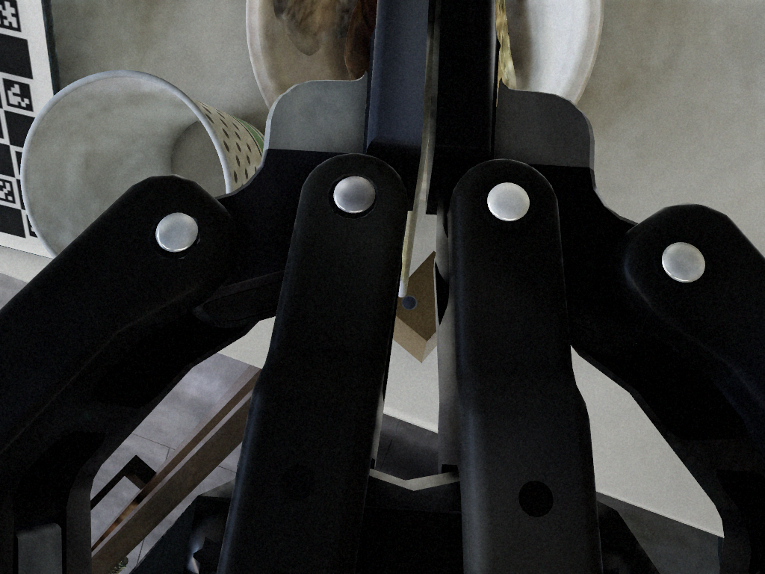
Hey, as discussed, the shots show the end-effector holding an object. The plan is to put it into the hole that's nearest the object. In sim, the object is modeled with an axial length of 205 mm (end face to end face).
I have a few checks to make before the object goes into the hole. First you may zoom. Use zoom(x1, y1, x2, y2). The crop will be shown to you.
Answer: zoom(360, 250, 460, 350)
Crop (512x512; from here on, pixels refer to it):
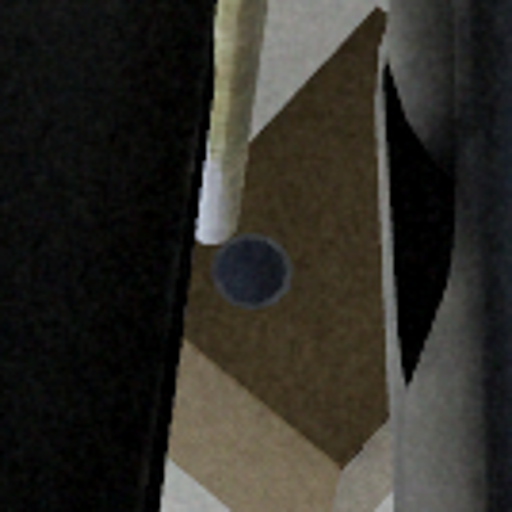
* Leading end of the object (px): [212, 220]
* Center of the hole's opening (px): [251, 271]
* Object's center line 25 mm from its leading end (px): [221, 137]
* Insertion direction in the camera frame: [-0.01, 0.37, 0.93]
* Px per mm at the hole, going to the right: 10.9
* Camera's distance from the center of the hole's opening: 29.2 cm
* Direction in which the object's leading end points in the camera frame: [0.00, 0.27, 0.96]
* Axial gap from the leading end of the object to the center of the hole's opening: 20.7 mm
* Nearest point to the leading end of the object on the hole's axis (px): [262, 187]
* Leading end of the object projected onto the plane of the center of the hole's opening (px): [204, 302]

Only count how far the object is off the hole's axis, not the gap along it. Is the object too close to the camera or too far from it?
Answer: Too close

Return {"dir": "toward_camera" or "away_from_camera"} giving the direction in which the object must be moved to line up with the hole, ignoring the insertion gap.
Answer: {"dir": "away_from_camera"}

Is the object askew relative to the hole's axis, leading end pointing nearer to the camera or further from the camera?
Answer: Further

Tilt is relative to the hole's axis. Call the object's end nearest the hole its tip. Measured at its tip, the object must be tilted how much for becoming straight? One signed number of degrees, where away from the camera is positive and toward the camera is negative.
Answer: -6°
